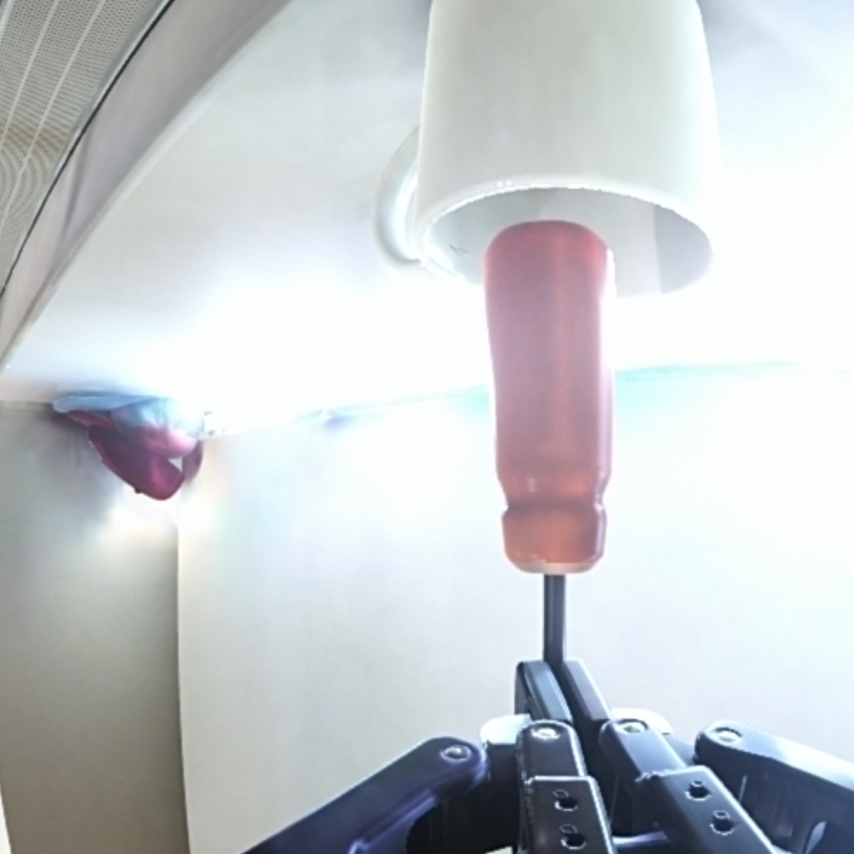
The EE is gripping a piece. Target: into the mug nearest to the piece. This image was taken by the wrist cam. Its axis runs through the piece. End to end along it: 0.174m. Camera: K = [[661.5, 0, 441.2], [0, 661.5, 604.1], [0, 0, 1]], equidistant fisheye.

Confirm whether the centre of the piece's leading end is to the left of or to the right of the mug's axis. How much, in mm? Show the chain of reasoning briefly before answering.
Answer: Leading end at (545, 241), mug at (569, 256)
Gap along the axis ≈ 4.8 mm
Pushed straight in, it lands at (545, 225)
Its miss has a component of 24.0 px to the left
Scale that way ≈ 3.63 px/mm
Offset = 24.0 / 3.63 = 6.6 mm
So: Left, 6.6 mm
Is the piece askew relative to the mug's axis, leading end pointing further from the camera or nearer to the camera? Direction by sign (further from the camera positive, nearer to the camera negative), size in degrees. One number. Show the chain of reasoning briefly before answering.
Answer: If it were straight, the piece would be seen about 65° from end-on
It's seen about 66° from end-on
Its back end leans 66 - 65 = 1° further from the camera, so its leading end points nearer to the camera
So: -1
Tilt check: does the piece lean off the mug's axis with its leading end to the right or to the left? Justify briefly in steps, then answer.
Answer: Leading end at (545, 241)
50 mm back along its center line: (553, 425)
If it were straight, that would be at (540, 425)
The difference has a component of 13.2 px to the right
At about 4.03 px/mm, that's 13.2 / 4.03 = 3.3 mm
Its back end leans asin(3.3 / 50) = 4° that way, so its leading end points to the left
So: Left
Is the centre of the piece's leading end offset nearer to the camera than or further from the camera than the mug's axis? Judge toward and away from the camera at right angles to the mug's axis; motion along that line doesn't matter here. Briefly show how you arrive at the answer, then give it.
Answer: Leading end at (545, 241), mug at (569, 256)
Gap along the axis ≈ 4.8 mm
Pushed straight in, it lands at (545, 225)
Its miss has a component of 29.3 px nearer to the camera
Scale that way ≈ 1.46 px/mm
Offset = 29.3 / 1.46 = 20.1 mm
So: Nearer
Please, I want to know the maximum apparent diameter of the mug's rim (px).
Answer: 289 px
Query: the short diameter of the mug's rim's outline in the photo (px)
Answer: 115 px
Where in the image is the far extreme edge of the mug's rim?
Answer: (566, 302)
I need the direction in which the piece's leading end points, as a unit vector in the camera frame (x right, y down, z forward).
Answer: [-0.02, -0.99, -0.12]
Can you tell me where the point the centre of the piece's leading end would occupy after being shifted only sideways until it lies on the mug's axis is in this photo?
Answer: (569, 270)
